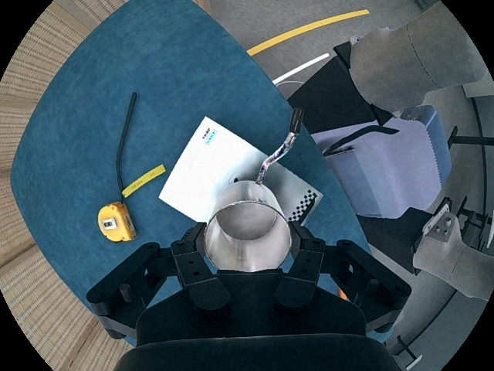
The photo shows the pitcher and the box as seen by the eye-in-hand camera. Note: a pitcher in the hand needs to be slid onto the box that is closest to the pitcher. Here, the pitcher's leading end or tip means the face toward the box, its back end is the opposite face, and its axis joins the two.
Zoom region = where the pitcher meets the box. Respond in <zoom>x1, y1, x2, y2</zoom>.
<zoom>70, 50, 330, 310</zoom>
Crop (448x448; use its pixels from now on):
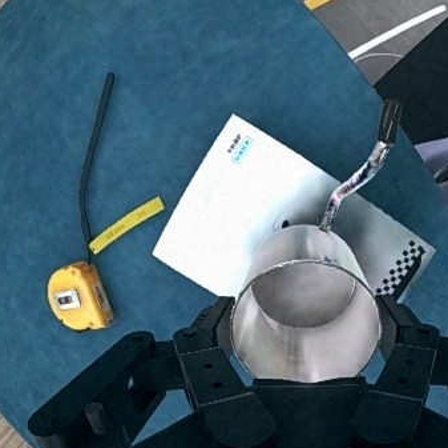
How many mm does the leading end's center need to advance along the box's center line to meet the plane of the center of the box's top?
Unclear when looking along the axis: about 15 to 38 mm. A side view would help.
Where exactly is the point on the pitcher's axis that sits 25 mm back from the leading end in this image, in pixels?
(304, 291)
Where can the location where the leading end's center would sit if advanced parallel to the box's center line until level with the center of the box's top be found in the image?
(301, 267)
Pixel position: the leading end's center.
(303, 278)
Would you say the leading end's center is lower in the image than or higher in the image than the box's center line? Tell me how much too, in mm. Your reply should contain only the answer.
lower, 10.7 mm
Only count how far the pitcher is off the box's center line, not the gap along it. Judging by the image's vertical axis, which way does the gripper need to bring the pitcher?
Up
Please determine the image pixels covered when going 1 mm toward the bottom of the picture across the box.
1.4
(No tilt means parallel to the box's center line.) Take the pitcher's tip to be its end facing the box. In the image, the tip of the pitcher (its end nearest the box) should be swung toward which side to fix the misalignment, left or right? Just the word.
left
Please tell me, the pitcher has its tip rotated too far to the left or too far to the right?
Too far to the right.
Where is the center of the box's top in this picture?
(297, 253)
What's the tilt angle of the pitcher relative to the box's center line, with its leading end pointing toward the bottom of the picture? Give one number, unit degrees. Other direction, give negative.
1
